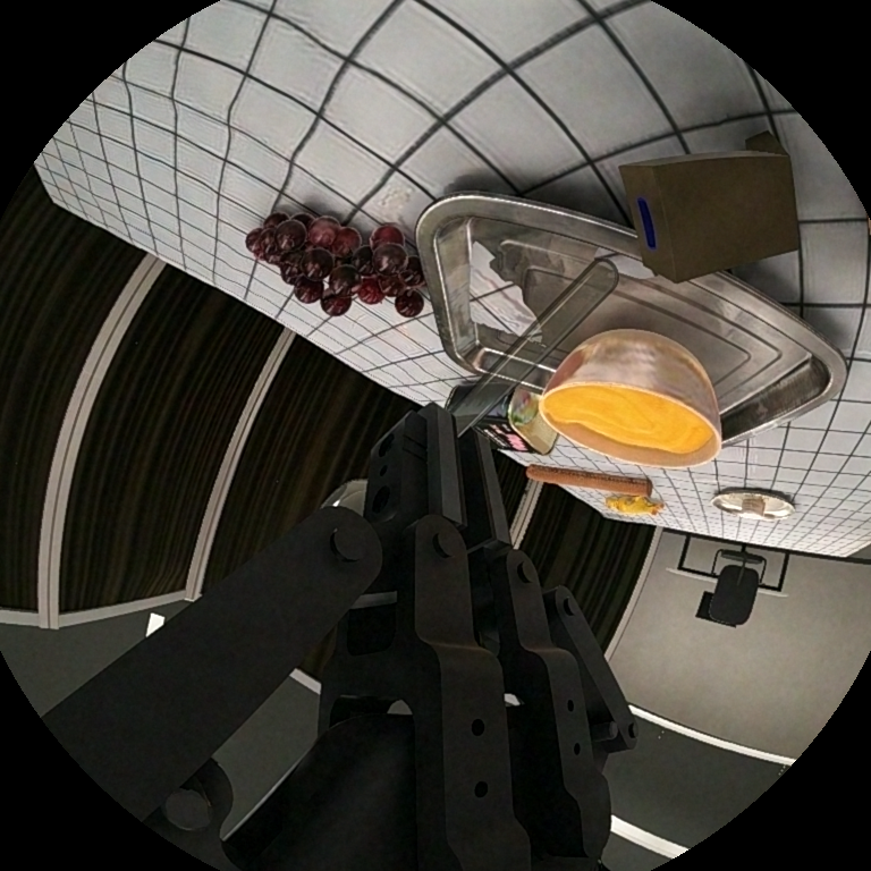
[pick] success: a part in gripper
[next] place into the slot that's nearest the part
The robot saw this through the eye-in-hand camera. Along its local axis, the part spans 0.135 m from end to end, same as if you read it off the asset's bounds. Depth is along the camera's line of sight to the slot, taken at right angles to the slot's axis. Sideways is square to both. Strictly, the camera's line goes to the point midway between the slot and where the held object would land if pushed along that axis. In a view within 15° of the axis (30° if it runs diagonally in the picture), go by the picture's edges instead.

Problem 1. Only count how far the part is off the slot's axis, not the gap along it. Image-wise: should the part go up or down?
Up
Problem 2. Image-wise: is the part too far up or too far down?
Too far down
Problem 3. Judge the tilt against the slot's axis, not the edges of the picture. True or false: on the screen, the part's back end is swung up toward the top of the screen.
False
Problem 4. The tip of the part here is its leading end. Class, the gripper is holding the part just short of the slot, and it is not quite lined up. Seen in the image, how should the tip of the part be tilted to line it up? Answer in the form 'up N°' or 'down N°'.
down 24°
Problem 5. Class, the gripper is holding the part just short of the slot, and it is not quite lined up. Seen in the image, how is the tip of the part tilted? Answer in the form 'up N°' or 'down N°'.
up 24°
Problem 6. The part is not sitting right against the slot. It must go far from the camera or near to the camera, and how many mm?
Near to the camera, by 1.9 mm.
